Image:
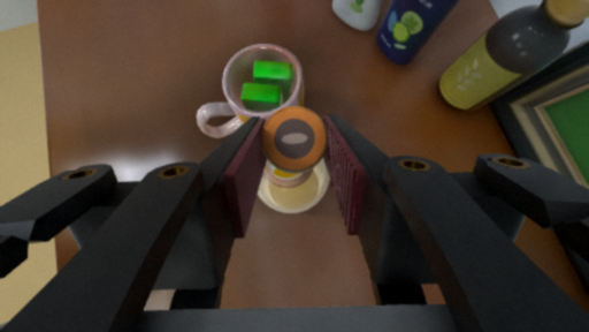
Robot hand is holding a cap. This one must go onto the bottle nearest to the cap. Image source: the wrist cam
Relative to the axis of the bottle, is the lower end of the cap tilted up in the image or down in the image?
Up
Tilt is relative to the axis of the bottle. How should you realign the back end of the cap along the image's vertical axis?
Tilt it up
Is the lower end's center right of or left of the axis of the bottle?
Right
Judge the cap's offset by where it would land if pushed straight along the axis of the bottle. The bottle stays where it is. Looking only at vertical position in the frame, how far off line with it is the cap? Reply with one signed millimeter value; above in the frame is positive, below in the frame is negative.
+3.3 mm
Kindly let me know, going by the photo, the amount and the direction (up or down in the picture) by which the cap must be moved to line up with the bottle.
Down, 3.3 mm
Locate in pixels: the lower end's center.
[294, 143]
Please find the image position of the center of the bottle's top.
[287, 159]
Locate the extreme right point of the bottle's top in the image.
[313, 159]
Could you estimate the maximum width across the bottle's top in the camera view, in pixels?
52 px
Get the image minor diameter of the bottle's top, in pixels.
50 px
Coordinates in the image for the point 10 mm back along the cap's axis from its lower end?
[294, 140]
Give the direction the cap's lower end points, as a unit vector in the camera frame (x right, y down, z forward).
[0.01, 0.06, 1.00]
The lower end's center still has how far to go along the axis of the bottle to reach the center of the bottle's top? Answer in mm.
Hard to tell from nearly end-on: about 23 to 38 mm. A side view would help.
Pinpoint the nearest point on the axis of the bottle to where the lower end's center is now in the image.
[284, 149]
